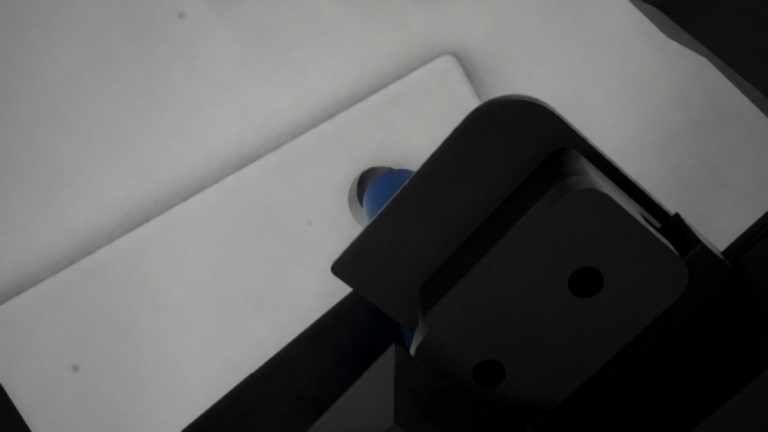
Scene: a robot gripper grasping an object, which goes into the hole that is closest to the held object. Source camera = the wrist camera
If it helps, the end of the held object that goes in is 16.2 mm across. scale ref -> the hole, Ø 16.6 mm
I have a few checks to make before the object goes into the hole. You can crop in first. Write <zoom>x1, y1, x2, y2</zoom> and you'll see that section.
<zoom>280, 100, 450, 270</zoom>
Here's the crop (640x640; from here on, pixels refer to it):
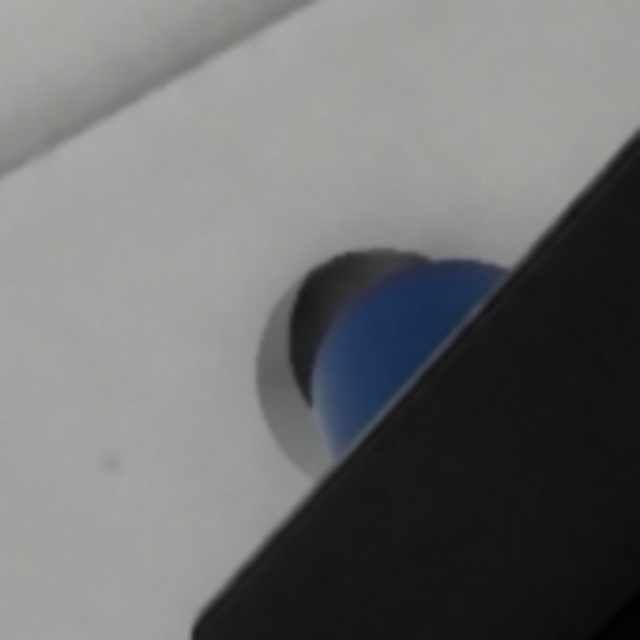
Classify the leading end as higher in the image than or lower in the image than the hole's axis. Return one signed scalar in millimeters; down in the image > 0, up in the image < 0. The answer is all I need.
-2.7
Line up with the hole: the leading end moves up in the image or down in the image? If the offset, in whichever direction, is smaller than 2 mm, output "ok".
down
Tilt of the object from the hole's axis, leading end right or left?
left
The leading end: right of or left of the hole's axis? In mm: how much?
right, 4.8 mm
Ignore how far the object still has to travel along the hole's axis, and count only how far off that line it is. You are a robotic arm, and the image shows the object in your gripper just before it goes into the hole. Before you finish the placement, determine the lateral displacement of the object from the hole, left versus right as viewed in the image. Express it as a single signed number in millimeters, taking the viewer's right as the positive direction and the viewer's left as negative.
+4.8 mm
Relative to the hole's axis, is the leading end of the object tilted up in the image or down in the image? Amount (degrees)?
up, 20 deg
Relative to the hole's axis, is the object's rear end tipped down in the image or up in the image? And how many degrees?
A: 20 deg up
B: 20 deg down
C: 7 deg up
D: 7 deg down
B
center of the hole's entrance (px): (384, 377)
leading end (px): (440, 372)
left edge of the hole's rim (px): (257, 374)
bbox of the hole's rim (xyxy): [259, 251, 511, 500]
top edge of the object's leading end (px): (450, 254)
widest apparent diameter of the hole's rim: 257 px
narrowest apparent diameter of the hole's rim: 248 px
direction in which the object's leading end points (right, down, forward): [-0.19, -0.51, 0.84]
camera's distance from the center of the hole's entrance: 19.5 cm
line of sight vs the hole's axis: 12 deg
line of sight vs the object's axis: 32 deg
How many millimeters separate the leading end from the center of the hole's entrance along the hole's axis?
Hard to tell when looking along the axis: about 10 to 31 mm. A look from the side would help.
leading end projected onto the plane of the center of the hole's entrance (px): (458, 338)
